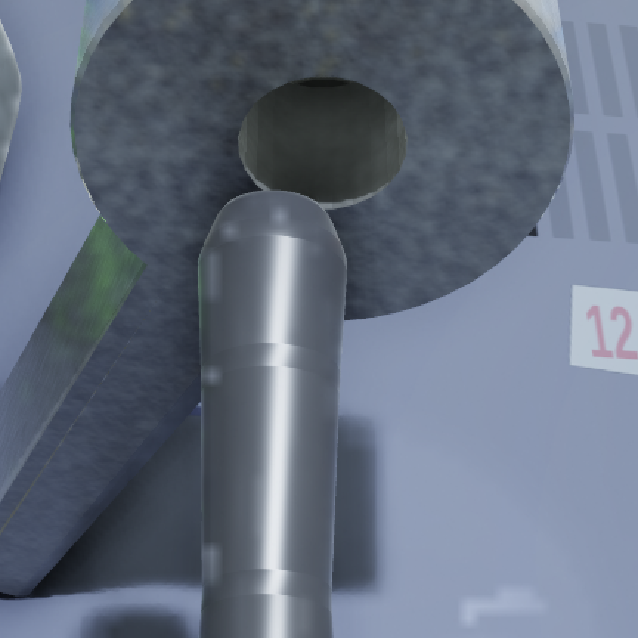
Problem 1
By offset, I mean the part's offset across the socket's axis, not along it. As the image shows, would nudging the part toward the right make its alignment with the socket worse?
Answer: No
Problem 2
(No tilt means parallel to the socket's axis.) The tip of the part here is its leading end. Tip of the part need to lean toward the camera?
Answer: No
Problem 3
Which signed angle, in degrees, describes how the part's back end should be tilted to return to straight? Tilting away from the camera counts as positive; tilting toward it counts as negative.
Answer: -17°
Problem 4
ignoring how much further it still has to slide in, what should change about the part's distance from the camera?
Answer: make it closer
